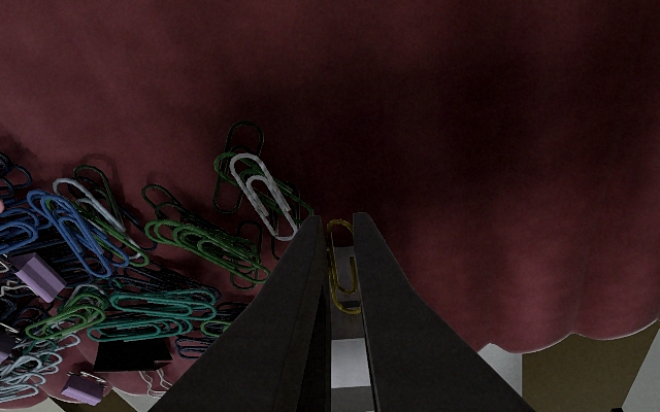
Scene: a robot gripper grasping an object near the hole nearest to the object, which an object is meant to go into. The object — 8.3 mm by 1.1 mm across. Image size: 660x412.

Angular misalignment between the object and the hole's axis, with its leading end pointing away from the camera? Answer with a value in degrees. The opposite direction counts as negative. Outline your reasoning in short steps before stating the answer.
If it were straight, the object would be seen about 37° from end-on
It's seen about 42° from end-on
Its rear end leans 42 - 37 = 5° away from the camera, so its leading end points toward the camera
So: -5

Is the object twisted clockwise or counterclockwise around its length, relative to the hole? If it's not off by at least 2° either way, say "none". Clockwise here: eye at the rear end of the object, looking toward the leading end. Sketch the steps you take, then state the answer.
Across its leading end, its midline runs from (338,310) to (360,315)
Matched to the hole, that would run from (338,314) to (361,312)
So it's rolled about 23° clockwise
So: Clockwise

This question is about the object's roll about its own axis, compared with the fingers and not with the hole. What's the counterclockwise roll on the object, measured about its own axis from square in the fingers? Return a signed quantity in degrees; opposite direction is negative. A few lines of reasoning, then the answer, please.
Across its leading end, its midline runs from (338,310) to (360,315)
Square in the fingers, that would run from (338,313) to (361,312)
So it's rolled about 22° clockwise
So: -22

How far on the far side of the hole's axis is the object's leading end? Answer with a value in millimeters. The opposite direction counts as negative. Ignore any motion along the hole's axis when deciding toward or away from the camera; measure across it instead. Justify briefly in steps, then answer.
Leading end at (349,313), hole at (356,303)
Gap along the axis ≈ 0.7 mm
Pushed straight in, it lands at (349,314)
Its miss has a component of 10.4 px toward the camera
Scale that way ≈ 3.22 px/mm
Offset = 10.4 / 3.22 = 3.2 mm
So: -3.2
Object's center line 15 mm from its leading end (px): (343,269)
